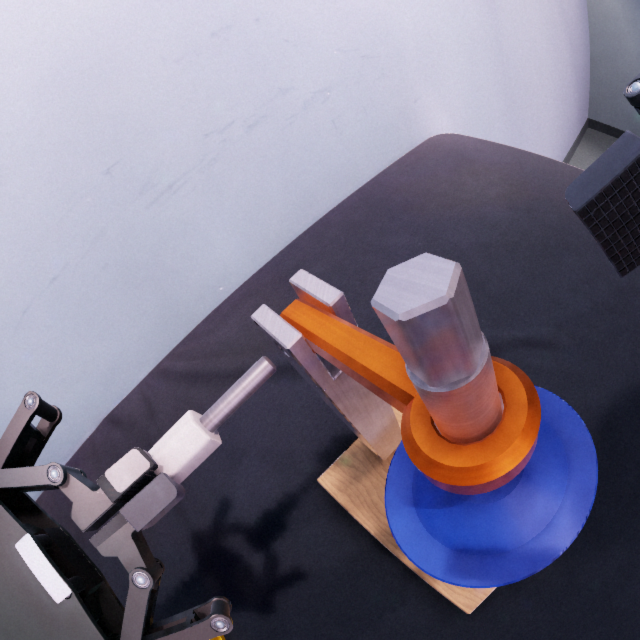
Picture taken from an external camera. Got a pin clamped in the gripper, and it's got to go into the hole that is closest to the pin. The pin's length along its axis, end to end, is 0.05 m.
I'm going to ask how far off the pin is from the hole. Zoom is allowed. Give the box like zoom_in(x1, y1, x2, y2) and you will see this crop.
zoom_in(190, 330, 300, 440)
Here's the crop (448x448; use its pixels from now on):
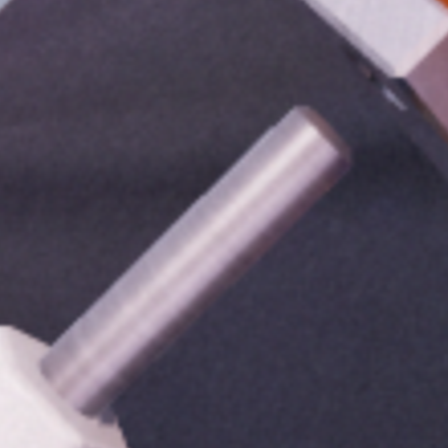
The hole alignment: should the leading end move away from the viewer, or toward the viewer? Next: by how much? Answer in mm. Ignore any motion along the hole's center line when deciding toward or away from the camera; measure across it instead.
Unclear from this view: probably between 7.0 mm toward and 15.0 mm away. I'd look again from closer, or from another side.
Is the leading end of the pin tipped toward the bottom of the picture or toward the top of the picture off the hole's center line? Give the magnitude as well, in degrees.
0°
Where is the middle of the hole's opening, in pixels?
(373,75)
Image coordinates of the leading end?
(331,128)
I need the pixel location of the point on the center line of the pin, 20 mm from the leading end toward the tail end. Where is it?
(140,316)
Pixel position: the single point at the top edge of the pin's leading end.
(302,99)
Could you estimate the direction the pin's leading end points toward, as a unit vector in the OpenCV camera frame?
[0.69, -0.69, 0.21]
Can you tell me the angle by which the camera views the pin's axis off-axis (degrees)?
89°
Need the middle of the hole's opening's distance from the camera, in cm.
9.8 cm
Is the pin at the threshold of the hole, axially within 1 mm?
no
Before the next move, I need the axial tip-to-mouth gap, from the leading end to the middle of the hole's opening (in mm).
5.1 mm
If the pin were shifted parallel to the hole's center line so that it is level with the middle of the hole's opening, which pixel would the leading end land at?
(380,79)
